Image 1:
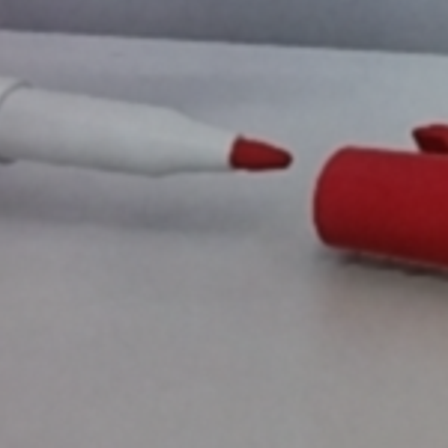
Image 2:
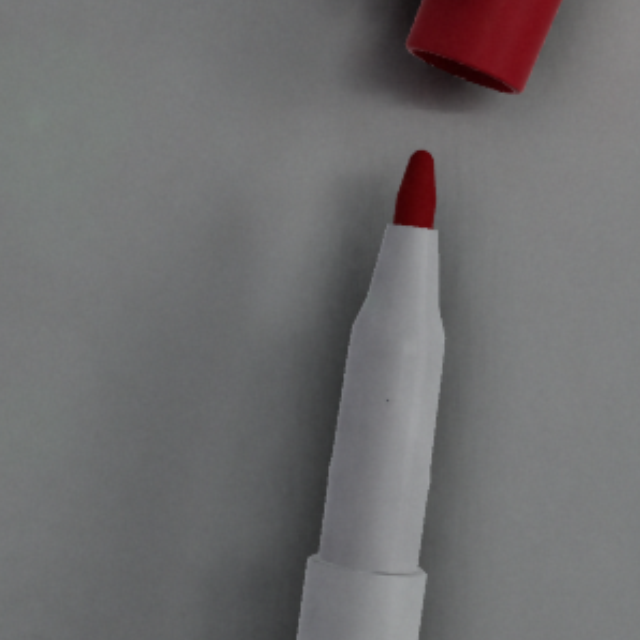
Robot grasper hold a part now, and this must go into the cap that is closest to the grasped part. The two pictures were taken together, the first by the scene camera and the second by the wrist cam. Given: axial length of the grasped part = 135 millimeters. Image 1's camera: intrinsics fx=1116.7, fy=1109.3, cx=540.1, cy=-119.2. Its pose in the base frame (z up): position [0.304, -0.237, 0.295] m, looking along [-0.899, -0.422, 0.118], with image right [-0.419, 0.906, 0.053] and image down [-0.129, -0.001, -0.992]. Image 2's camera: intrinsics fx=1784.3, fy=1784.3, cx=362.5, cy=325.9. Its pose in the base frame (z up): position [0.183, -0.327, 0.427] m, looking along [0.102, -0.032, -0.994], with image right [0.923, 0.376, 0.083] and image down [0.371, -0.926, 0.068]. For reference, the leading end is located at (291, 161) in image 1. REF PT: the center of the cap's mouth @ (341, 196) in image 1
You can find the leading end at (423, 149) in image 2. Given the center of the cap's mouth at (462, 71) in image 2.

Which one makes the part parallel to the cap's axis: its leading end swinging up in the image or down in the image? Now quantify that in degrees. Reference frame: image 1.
Up, 0.8 deg
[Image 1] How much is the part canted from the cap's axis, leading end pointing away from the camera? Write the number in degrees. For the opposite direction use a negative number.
14.6
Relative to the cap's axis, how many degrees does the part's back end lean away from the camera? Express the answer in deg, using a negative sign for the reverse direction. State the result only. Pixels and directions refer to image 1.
-14.6
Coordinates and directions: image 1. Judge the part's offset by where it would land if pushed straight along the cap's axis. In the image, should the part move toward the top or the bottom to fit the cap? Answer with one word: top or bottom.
bottom
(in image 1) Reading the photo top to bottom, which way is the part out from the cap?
Toward the top
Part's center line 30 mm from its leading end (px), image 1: (54, 128)
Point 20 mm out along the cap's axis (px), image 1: (198, 177)
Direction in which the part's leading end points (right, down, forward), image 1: [0.98, 0.08, -0.19]
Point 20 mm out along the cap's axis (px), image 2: (374, 287)
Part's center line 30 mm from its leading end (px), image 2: (375, 503)
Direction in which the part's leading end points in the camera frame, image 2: [0.13, -0.99, 0.00]
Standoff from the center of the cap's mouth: 7.7 mm
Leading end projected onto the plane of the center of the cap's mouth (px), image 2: (457, 64)
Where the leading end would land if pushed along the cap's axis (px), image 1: (348, 167)
